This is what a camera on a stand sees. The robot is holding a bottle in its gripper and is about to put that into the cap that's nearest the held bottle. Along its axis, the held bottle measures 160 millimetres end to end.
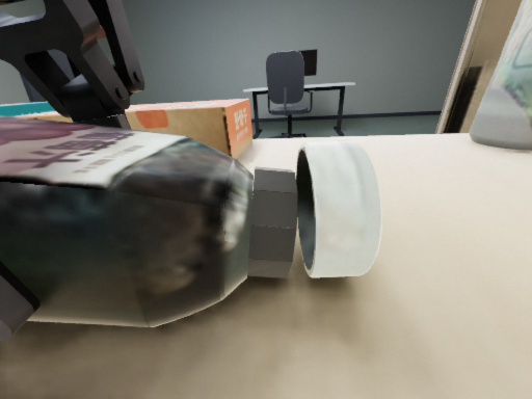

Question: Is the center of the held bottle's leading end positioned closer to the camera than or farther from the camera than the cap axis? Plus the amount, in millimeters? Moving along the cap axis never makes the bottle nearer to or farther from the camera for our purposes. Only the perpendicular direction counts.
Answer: Can't tell exactly from this view: probably between 1.0 mm farther and 12.0 mm farther. A closer look or another angle would help.

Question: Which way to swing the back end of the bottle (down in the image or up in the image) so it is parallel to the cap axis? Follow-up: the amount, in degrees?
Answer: 7 deg down

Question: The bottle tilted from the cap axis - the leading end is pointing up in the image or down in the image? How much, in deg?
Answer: 7 deg down

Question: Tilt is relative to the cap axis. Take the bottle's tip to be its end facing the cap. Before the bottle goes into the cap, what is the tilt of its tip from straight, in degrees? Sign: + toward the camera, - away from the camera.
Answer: -6°

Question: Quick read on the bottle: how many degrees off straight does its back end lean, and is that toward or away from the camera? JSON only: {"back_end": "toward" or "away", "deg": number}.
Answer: {"back_end": "toward", "deg": 6}
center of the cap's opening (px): (303, 208)
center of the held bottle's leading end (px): (286, 222)
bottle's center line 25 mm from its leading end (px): (214, 217)
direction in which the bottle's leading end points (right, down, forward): [1.00, 0.08, 0.05]
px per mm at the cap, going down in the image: 3.0
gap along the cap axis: 5.5 mm
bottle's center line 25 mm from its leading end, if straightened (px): (216, 225)
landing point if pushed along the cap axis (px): (302, 222)
